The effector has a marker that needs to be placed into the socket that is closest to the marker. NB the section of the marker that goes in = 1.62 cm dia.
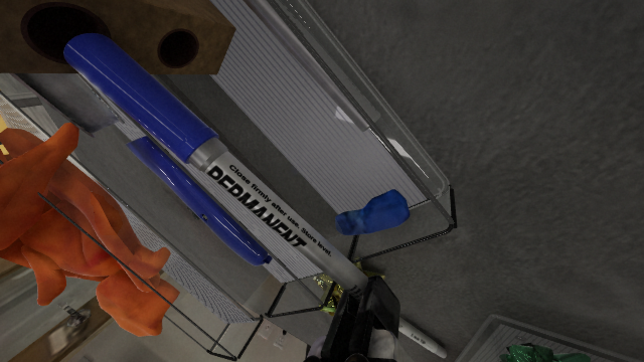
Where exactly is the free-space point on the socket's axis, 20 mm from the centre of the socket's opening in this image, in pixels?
(120, 81)
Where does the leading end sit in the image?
(90, 51)
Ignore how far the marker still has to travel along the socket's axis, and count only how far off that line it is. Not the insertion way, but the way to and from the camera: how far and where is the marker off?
2.1 mm too far from the camera
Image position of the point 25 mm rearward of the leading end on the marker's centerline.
(154, 107)
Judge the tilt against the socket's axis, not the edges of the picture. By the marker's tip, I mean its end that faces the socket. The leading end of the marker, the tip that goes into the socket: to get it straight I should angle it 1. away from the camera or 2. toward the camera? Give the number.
1
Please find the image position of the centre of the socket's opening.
(72, 36)
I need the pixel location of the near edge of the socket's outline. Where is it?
(42, 9)
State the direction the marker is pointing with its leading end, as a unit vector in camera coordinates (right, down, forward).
[-0.68, -0.69, -0.26]
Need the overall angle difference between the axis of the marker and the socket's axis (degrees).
9°
